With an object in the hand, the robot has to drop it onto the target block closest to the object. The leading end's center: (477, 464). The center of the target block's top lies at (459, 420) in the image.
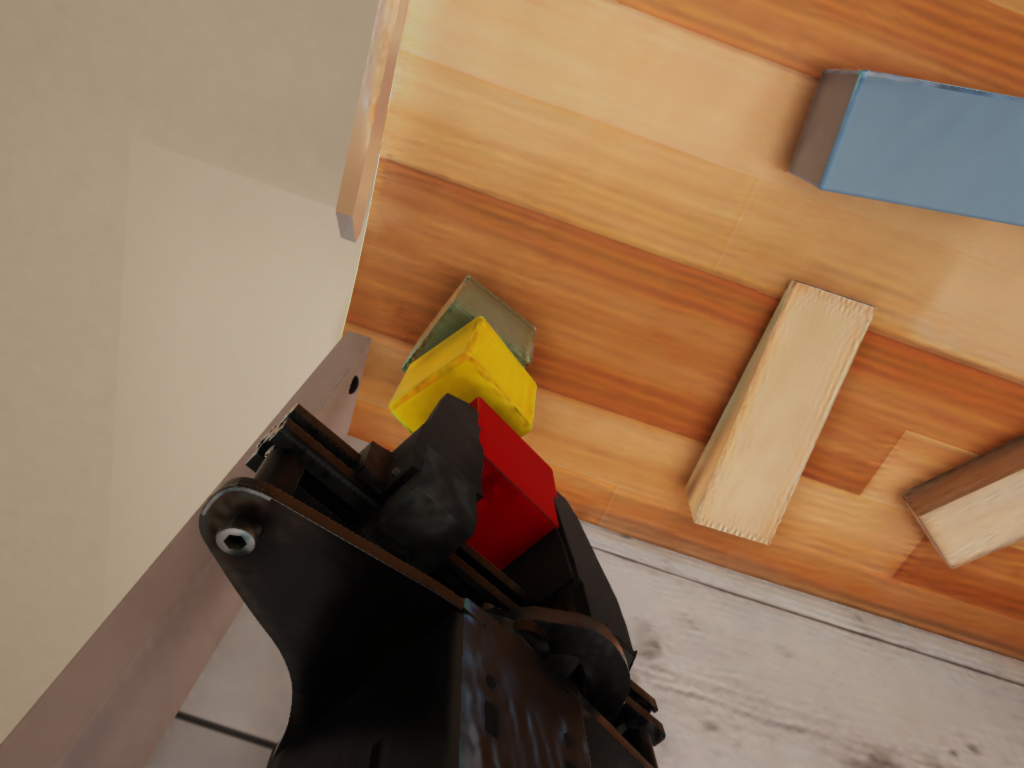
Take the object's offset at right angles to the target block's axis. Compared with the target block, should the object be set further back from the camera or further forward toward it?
Further forward
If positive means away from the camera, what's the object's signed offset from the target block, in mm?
+7.2 mm
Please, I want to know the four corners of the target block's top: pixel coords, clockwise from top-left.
(384, 408), (467, 351), (534, 432), (451, 482)
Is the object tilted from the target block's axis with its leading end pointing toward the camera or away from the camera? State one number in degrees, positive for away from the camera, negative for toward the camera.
5.1
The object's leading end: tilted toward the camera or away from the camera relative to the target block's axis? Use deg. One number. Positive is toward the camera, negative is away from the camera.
-5.1
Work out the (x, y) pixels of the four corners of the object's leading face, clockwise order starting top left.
(400, 459), (478, 394), (552, 469), (476, 528)
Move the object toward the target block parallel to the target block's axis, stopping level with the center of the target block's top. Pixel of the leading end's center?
(480, 449)
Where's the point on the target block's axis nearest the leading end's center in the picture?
(454, 434)
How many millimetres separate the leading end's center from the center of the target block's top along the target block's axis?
7.5 mm
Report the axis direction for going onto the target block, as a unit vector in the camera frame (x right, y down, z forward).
[0.08, -0.44, 0.90]
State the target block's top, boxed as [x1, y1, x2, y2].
[384, 351, 534, 482]
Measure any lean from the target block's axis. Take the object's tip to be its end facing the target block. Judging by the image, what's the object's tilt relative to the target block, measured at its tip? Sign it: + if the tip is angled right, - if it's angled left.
-5.5°
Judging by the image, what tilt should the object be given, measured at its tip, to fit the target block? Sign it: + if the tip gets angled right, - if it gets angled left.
5.5°
